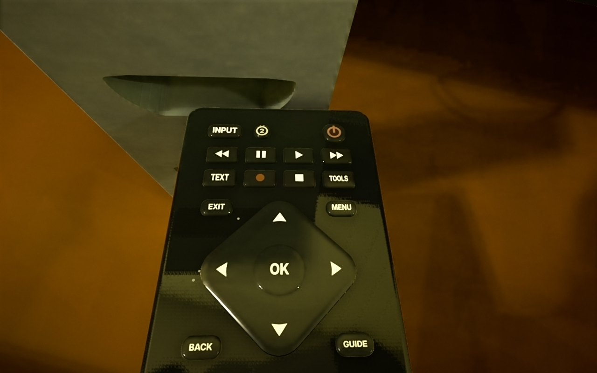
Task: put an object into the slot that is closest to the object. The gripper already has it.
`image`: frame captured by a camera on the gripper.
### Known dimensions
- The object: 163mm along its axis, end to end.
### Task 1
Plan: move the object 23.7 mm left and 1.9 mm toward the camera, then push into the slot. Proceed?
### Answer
Not yet. Tilt the object's back end 12° away from the camera, pivoting on its leading end. Then make that move, and slide it straight in.
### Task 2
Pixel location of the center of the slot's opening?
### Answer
(207, 98)
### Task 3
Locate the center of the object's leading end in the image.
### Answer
(279, 127)
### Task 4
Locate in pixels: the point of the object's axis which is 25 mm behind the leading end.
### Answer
(279, 193)
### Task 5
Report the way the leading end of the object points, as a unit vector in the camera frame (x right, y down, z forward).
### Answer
[-0.02, -0.86, 0.51]
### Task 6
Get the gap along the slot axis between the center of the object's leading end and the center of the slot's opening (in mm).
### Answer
7.8
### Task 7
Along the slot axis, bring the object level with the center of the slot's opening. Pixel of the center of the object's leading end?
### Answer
(279, 107)
